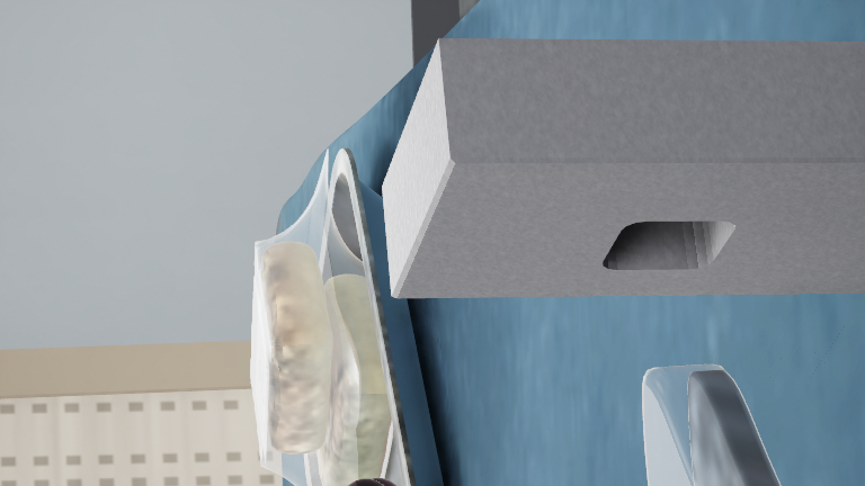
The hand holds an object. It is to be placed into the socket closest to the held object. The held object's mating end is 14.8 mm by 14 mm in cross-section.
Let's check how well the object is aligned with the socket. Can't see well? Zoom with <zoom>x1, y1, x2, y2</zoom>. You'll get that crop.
<zoom>450, 60, 860, 470</zoom>
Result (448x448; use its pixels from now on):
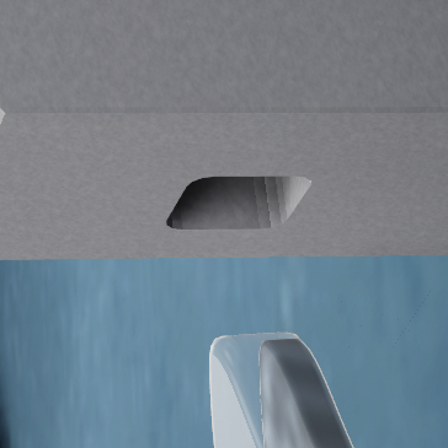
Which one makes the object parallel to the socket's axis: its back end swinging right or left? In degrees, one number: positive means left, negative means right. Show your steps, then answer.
Leading end at (252, 332)
10 mm back along its center line: (266, 397)
If it were straight, that would be at (260, 397)
The difference has a component of 5.9 px right
At about 7.0 px/mm, that's 5.9 / 7.0 = 0.8 mm
Its back end leans asin(0.8 / 10) = 5° that way, so its leading end points left
Final answer: +5
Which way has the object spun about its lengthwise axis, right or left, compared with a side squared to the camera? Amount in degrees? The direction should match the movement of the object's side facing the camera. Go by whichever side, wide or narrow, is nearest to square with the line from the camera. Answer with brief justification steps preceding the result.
Across its leading end, its midline runs from (210, 335) to (293, 329)
Square to the camera, that would run from (207, 342) to (296, 322)
So it's rolled about 25° right
Final answer: Right, 25°
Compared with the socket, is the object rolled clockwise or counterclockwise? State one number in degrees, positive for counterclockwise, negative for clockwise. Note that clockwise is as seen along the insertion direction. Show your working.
Across its leading end, its midline runs from (210, 335) to (293, 329)
Matched to the socket, that would run from (209, 336) to (295, 328)
So it's rolled about 6° clockwise
Final answer: -6
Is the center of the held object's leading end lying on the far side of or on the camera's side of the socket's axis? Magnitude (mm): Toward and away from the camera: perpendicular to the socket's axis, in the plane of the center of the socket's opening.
Camera's side, 0.1 mm
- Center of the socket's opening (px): (237, 203)
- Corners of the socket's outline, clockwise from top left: (192, 176), (317, 175), (281, 228), (161, 229)
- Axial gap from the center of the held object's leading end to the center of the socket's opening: 20.4 mm
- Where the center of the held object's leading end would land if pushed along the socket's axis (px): (235, 203)
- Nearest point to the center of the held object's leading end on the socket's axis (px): (254, 332)
